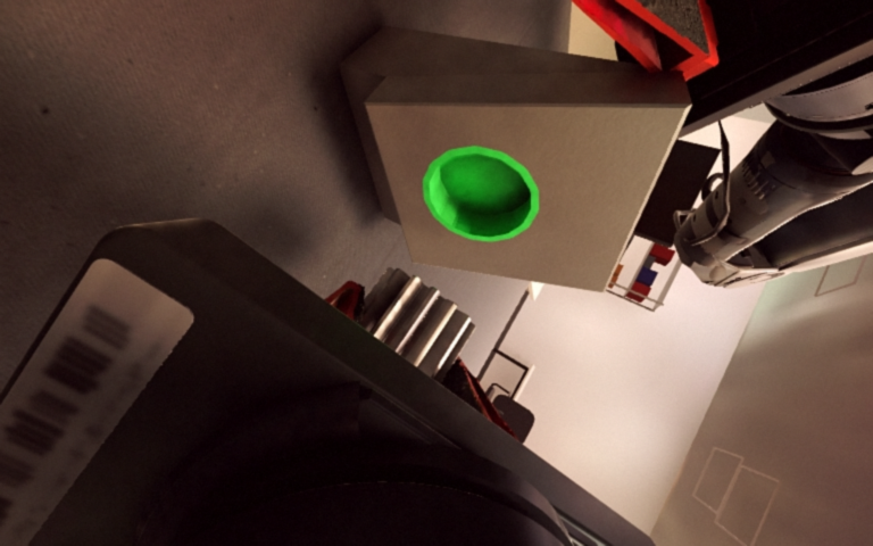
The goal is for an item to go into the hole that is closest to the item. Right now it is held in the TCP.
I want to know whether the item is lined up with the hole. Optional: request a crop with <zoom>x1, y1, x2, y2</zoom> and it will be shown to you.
<zoom>290, 90, 590, 390</zoom>
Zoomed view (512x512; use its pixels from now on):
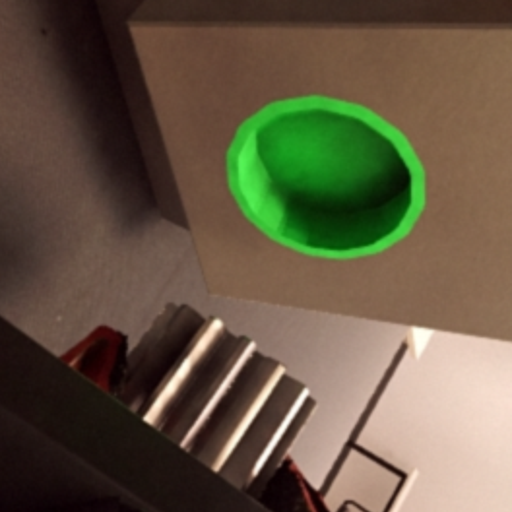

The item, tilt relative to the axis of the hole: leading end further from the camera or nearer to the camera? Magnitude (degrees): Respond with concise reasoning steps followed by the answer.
If it were straight, the item would be seen about 61° from end-on
It's seen about 79° from end-on
Its rear end leans 79 - 61 = 18° further from the camera, so its leading end points nearer to the camera
Final answer: 18° nearer

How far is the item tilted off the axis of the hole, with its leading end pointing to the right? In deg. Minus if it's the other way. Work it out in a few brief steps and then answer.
Leading end at [240, 357]
20 mm back along its center line: [191, 428]
If it were straight, that would be at [212, 433]
The difference has a component of 22.3 px to the left
At about 4.53 px/mm, that's 22.3 / 4.53 = 4.9 mm
Its rear end leans asin(4.9 / 20) = 14° that way, so its leading end points to the right
Final answer: 14

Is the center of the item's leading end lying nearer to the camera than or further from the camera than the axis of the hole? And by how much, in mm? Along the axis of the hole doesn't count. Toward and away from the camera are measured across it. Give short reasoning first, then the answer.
Leading end at [240, 357], hole at [321, 188]
Gap along the axis ≈ 41.4 mm
Pushed straight in, it lands at [286, 235]
Its miss has a component of 55.8 px further from the camera
Scale that way ≈ 2.77 px/mm
Offset = 55.8 / 2.77 = 20.1 mm
Final answer: 20.1 mm further

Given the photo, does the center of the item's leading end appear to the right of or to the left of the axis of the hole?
Left
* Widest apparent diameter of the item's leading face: 181 px
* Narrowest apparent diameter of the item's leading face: 36 px
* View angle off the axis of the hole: 42°
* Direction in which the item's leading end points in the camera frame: [0.56, -0.79, 0.27]
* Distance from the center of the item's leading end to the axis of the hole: 20.6 mm
